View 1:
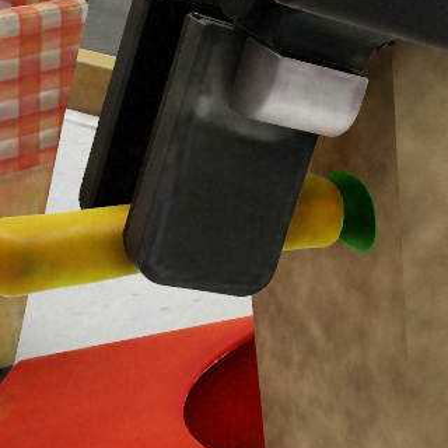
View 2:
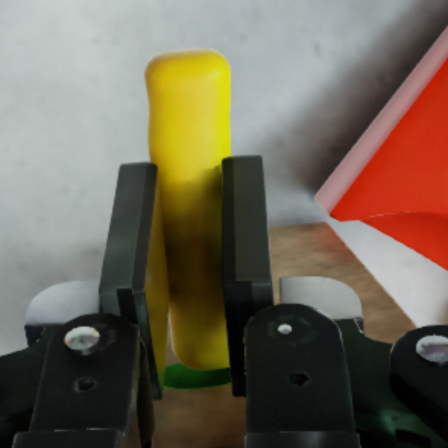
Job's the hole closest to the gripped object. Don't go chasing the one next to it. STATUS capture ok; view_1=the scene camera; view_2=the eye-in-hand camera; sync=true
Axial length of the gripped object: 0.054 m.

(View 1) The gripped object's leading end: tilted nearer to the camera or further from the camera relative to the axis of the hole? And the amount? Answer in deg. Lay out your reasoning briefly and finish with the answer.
If it were straight, the gripped object would be seen about 63° from end-on
It's seen about 62° from end-on
Its back end leans 63 - 62 = 1° nearer to the camera, so its leading end points further from the camera
Final answer: 1° further
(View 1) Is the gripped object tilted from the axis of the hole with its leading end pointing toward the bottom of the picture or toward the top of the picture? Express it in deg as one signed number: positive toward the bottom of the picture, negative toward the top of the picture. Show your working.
Leading end at (331, 206)
30 mm back along its center line: (150, 233)
If it were straight, that would be at (151, 243)
The difference has a component of 10.1 px toward the top of the picture
At about 6.83 px/mm, that's 10.1 / 6.83 = 1.5 mm
Its back end leans asin(1.5 / 30) = 3° that way, so its leading end points toward the bottom of the picture
Final answer: 3
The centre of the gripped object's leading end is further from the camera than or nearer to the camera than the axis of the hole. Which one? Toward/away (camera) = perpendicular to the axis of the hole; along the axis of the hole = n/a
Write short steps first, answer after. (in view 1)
View 1: leading end at (331, 206), hole at (350, 211)
View 2: leading end at (213, 361), hole at (201, 373)
Let g be the gap along the axis, d the offset away from view 1's camera, and s the offset downward in view 1
s ≈ -1.3 mm
In view 1 it looks 2.9 mm out along the axis: 0.89 g + 0.46 d = 2.9
In view 2 it looks 2.3 mm across the axis (right is positive): 0.93 d - 0.36 s = 2.3
Solving: g = 2.2 mm, d = 2.0 mm
Final answer: further
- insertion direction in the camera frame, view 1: [0.80, -0.22, 0.56]
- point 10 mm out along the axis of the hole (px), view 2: (195, 319)
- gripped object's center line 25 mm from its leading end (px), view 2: (200, 223)
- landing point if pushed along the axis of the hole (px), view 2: (214, 373)
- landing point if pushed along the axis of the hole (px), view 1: (343, 204)
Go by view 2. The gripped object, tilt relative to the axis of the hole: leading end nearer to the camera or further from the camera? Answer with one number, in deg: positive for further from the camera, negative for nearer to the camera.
3
